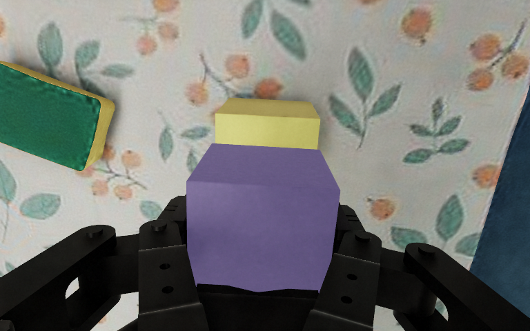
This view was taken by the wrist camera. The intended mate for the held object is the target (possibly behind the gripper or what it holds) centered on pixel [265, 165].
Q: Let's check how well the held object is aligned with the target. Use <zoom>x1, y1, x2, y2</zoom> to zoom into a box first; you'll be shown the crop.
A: <zoom>130, 21, 440, 331</zoom>
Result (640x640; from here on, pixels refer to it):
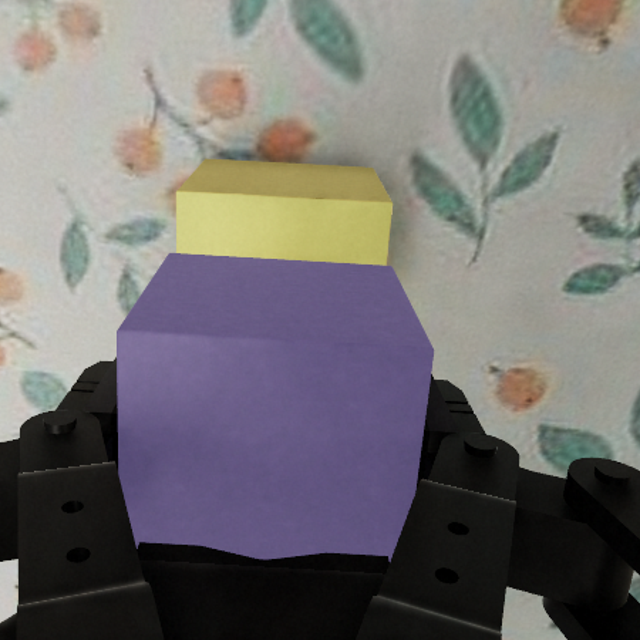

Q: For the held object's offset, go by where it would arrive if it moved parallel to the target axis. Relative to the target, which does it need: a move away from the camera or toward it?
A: away

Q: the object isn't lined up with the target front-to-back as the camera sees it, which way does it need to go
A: back, away from the camera

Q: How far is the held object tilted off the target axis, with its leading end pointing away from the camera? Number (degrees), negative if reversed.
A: 2

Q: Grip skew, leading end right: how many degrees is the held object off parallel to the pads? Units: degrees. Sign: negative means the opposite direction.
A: 0

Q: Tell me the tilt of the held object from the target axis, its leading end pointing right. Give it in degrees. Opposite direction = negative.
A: -1

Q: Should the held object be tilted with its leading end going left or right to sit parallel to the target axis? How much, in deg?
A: Right, 1°

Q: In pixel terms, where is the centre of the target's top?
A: (279, 298)

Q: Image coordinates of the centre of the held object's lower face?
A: (274, 362)

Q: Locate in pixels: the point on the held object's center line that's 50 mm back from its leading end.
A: (267, 479)

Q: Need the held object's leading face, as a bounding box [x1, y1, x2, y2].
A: [166, 251, 392, 463]

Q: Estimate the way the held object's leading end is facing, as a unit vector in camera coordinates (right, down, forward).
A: [0.02, -0.31, 0.95]

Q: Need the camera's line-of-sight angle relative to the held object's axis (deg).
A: 23°

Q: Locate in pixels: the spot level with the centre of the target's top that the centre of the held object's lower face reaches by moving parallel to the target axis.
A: (283, 268)

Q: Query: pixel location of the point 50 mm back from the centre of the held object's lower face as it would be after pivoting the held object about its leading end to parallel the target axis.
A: (262, 487)
